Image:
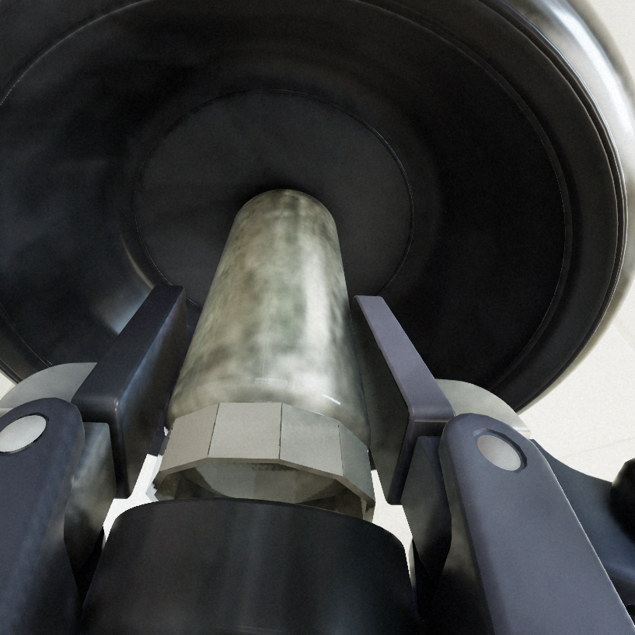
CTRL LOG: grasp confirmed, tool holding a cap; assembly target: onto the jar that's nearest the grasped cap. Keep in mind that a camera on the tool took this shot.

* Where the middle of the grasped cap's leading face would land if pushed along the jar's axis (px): [260, 509]
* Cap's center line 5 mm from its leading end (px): [253, 590]
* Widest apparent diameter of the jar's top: 228 px
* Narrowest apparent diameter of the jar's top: 86 px
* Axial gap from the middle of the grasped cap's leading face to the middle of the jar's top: 4.2 mm
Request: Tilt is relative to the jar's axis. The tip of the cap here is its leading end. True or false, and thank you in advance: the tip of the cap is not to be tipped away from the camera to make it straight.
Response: False
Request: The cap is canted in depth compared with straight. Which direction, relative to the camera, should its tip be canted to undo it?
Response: Away from the camera
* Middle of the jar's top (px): [260, 509]
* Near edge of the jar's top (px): [264, 457]
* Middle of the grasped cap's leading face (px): [257, 543]
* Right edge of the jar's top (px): [374, 520]
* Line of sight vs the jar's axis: 74°
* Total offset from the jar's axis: 0.1 mm
